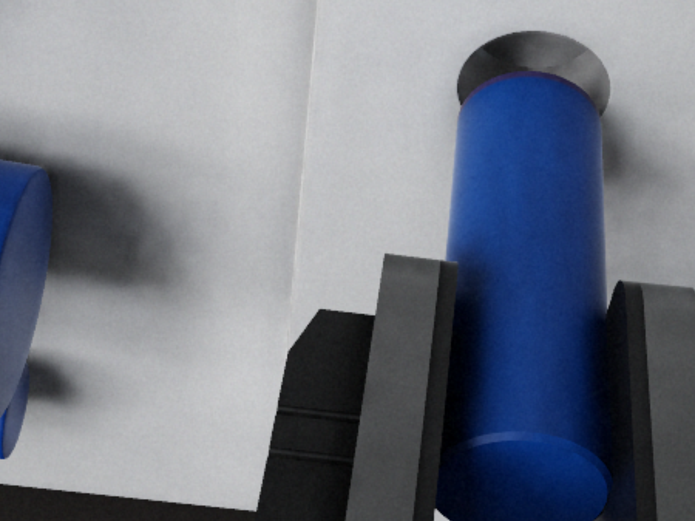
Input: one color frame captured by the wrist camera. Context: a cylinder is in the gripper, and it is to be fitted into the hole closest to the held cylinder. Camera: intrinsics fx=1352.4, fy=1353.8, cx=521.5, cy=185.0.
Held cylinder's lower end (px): [529, 124]
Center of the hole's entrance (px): [533, 91]
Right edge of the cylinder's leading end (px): [601, 126]
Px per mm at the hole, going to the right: 9.0
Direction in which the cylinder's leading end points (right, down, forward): [0.02, -0.68, 0.73]

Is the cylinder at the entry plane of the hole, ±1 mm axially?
Yes
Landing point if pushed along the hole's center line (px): [529, 120]

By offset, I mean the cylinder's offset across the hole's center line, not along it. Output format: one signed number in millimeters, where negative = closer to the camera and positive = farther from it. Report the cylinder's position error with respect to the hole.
4.4

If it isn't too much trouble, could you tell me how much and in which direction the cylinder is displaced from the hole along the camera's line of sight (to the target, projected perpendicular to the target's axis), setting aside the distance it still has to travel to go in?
4.4 mm away from the camera

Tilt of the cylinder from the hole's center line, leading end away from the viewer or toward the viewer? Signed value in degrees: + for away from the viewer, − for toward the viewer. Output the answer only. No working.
3

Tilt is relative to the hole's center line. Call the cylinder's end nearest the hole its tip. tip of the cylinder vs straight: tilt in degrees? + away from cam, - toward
+3°
